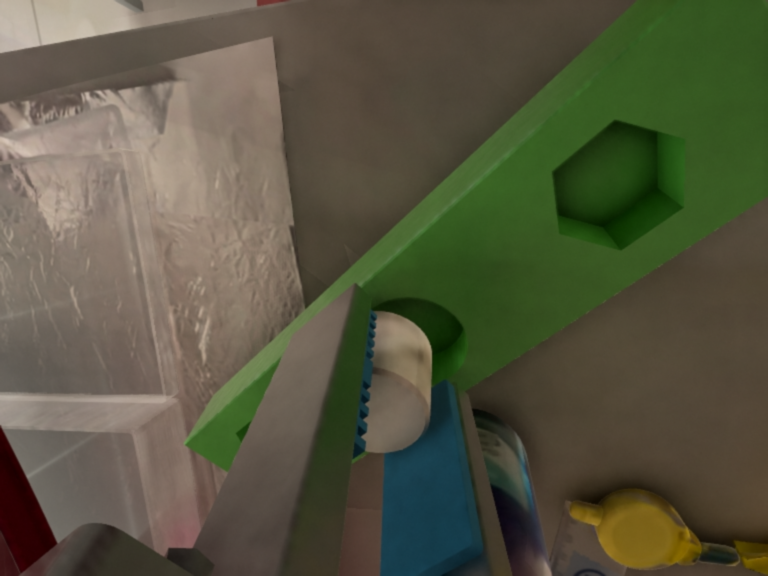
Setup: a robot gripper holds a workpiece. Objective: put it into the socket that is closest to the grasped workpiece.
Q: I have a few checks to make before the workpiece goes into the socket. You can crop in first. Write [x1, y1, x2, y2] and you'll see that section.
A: [190, 240, 480, 530]
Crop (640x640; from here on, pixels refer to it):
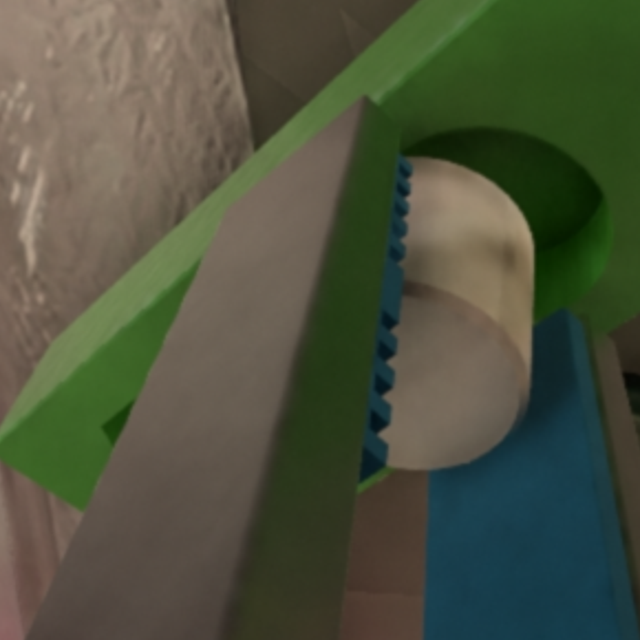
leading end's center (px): [425, 248]
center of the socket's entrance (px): [489, 230]
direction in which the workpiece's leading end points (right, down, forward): [0.11, -0.50, 0.86]
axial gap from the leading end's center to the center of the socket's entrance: 0.34 cm
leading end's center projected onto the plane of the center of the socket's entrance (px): [428, 231]
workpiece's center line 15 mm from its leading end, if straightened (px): [410, 333]
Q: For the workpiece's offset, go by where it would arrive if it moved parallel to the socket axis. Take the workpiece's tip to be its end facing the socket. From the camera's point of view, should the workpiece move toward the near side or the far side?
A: Toward the near side.
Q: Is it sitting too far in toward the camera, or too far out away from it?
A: Too far out away from it
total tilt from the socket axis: 0°
